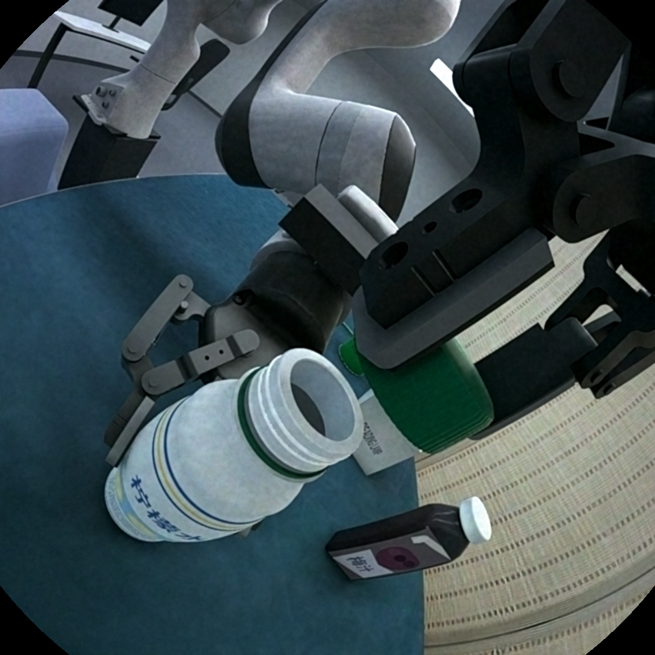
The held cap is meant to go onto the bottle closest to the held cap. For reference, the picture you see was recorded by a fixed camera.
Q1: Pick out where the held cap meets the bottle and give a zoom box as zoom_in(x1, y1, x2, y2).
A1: zoom_in(210, 260, 470, 520)
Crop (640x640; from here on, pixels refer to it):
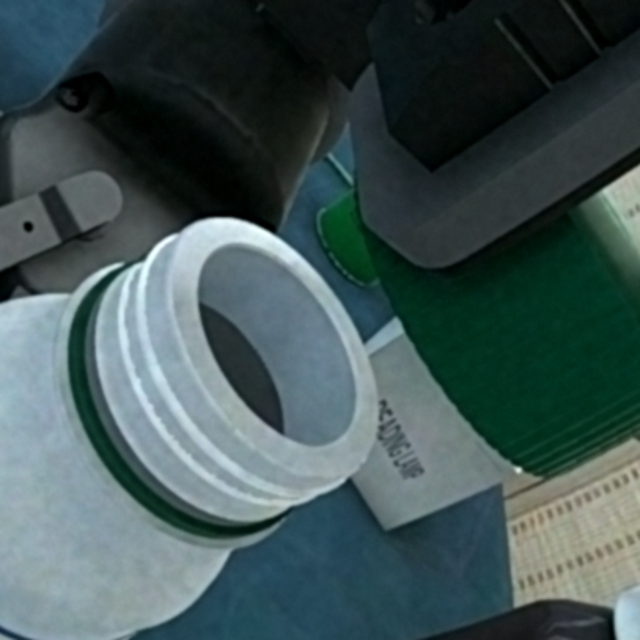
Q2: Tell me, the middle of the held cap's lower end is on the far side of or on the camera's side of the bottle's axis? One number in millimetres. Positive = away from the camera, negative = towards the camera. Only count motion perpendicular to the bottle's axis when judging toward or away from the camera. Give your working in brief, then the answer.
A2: Leading end at [476, 304], bottle at [285, 340]
Gap along the axis ≈ 19.5 mm
Pushed straight on, it lands at [343, 383]
Its miss has a component of 26.6 px away from the camera
Scale that way ≈ 4.43 px/mm
Offset = 26.6 / 4.43 = 6.0 mm
Final answer: 6.0
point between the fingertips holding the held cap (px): [564, 274]
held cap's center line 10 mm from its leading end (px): [552, 255]
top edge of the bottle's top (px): [211, 214]
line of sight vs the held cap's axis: 72 degrees
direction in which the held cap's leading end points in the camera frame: [-0.72, 0.56, 0.40]
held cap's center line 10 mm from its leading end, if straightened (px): [552, 255]
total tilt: 0 degrees
